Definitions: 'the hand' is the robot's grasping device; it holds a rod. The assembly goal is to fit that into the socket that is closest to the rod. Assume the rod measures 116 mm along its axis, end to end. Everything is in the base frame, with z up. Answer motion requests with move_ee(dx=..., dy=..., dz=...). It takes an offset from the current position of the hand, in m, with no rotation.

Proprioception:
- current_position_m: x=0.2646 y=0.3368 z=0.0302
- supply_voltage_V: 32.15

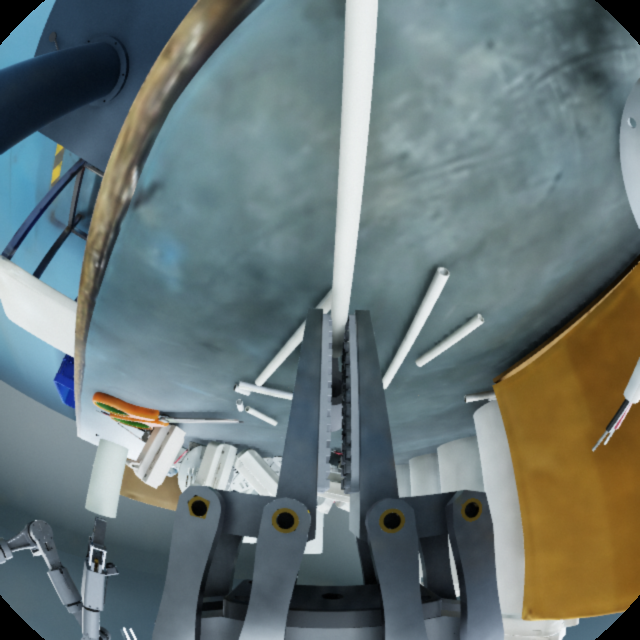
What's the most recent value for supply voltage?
32.15 V
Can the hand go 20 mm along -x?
move_ee(dx=-0.0200, dy=0.0000, dz=0.0000)
